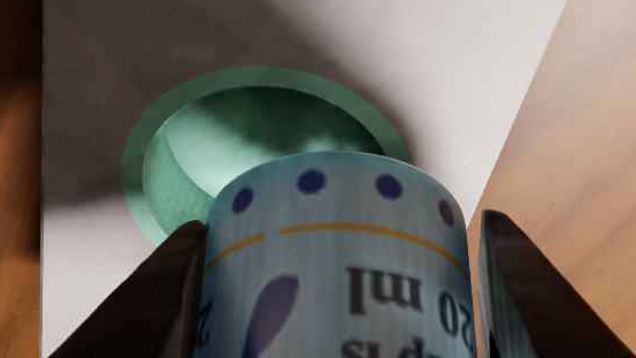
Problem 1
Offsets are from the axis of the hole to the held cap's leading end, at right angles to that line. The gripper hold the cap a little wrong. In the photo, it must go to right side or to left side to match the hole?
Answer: Left side
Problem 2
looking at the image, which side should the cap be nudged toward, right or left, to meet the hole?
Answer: left
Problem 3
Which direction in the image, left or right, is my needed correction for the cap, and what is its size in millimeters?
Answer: Left, 10 mm
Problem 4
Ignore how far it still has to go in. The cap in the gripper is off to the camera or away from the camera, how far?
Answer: To the camera, 5 mm.
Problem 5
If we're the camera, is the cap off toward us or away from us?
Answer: toward us
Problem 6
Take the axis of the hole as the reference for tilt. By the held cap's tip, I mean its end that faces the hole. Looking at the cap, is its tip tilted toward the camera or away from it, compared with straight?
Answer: toward
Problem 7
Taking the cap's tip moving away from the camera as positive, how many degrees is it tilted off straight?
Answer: -13°
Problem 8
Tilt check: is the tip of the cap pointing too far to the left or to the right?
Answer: left
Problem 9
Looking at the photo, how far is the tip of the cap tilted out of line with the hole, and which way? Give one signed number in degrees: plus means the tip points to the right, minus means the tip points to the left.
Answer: -3°
